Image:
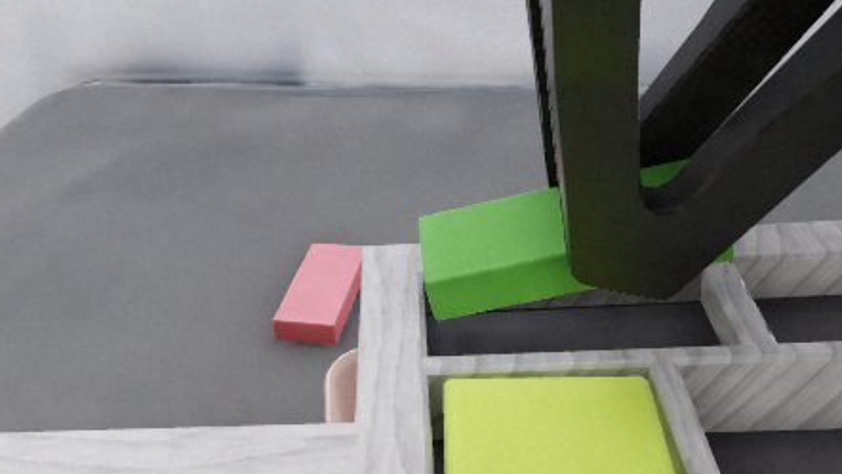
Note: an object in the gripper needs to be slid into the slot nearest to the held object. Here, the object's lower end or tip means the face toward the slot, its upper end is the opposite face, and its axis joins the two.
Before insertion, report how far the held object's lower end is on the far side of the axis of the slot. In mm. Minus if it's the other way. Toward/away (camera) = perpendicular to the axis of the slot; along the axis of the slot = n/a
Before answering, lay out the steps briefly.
Lower end at (569, 257), slot at (569, 305)
Gap along the axis ≈ 8.7 mm
Pushed straight in, it lands at (569, 304)
Its miss has a component of 1.2 px further from the camera
Scale that way ≈ 3.73 px/mm
Offset = 1.2 / 3.73 = 0.3 mm
So: 0.3

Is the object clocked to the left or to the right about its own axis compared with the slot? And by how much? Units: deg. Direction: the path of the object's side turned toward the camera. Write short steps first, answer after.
Across its lower end, its midline runs from (431, 286) to (715, 226)
Matched to the slot, that would run from (431, 284) to (717, 228)
So it's rolled about 2° to the right
So: 2 degrees right

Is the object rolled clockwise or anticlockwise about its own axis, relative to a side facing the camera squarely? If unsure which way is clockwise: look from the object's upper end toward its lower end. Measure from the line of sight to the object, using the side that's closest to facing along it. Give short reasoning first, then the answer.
Across its lower end, its midline runs from (431, 286) to (715, 226)
Square to the camera, that would run from (431, 282) to (718, 230)
So it's rolled about 3° anticlockwise
So: anticlockwise

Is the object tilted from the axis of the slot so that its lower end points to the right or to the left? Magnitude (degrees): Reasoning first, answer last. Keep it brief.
Lower end at (569, 257)
10 mm back along its center line: (557, 202)
If it were straight, that would be at (569, 200)
The difference has a component of 12.1 px to the left
At about 6.98 px/mm, that's 12.1 / 6.98 = 1.7 mm
Its upper end leans asin(1.7 / 10) = 10° that way, so its lower end points to the right
So: 10 degrees right

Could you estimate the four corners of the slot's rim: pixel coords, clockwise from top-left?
(420, 273), (704, 260), (746, 343), (423, 354)

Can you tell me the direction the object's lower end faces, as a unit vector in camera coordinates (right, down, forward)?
[0.30, 0.86, 0.41]

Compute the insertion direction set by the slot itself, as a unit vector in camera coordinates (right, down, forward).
[0.13, 0.89, 0.43]
